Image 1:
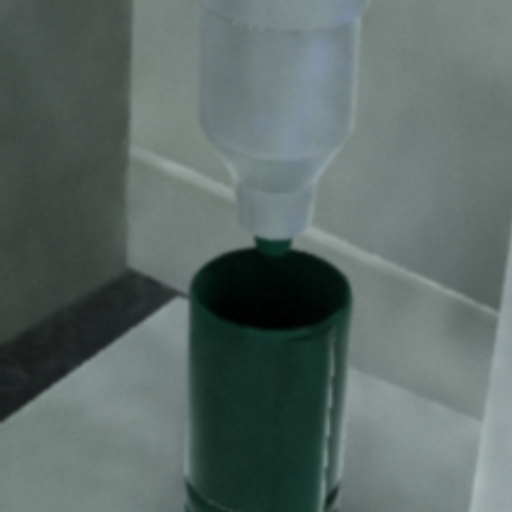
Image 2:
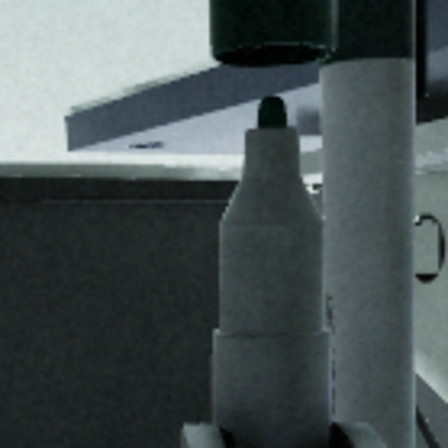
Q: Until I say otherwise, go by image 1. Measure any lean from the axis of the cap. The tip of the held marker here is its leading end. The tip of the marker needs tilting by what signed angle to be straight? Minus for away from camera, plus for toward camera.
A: +3°
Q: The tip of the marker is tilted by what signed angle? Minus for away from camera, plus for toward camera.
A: -3°
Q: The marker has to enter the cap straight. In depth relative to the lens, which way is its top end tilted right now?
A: Toward the lens
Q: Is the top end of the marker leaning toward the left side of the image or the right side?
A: Left side
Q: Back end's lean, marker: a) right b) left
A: b
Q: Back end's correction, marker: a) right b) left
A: a
